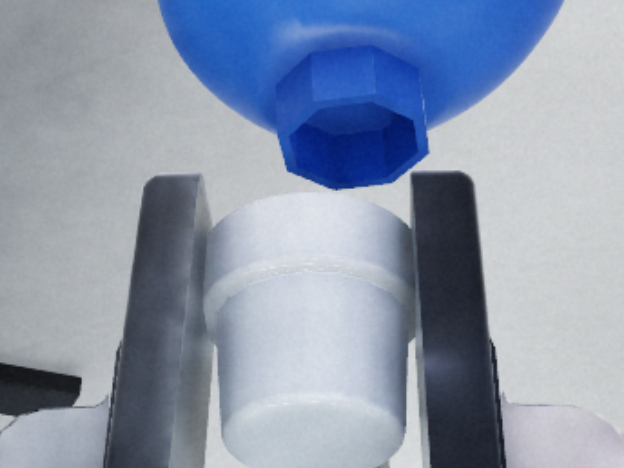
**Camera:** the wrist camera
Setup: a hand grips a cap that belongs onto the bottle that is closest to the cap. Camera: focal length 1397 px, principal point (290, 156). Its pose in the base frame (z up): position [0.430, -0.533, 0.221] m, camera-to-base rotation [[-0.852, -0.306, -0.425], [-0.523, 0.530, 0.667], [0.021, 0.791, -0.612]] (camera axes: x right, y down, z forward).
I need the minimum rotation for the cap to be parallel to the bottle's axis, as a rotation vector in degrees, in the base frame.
[0, -1, 0]
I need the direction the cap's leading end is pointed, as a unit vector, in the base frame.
[-0.02, 0.00, -1.00]
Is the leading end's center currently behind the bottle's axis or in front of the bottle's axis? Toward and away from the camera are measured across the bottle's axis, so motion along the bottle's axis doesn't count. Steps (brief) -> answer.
Leading end at (310, 254), bottle at (353, 144)
Gap along the axis ≈ 20.1 mm
Pushed straight on, it lands at (305, 118)
Its miss has a component of 29.0 px toward the viewer
Scale that way ≈ 5.01 px/mm
Offset = 29.0 / 5.01 = 5.8 mm
So: in front
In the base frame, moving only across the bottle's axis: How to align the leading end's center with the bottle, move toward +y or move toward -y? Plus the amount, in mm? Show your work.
Move to the right ≈ 5.8 mm, along [-0.82, -0.57, 0.00]
Move away from the viewer ≈ 5.8 mm, along [-0.57, 0.82, 0.00]
y: 5.8 × -0.57 + 5.8 × 0.82 = 1.4 mm
So: 1.4 mm +y
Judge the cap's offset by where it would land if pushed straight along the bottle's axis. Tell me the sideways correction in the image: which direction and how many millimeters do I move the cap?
Right, 5.8 mm
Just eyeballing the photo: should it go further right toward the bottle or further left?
It should go further right.
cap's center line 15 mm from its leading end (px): (313, 370)
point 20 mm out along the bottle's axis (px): (362, 278)
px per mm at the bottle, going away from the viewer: 4.9
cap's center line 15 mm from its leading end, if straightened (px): (315, 370)
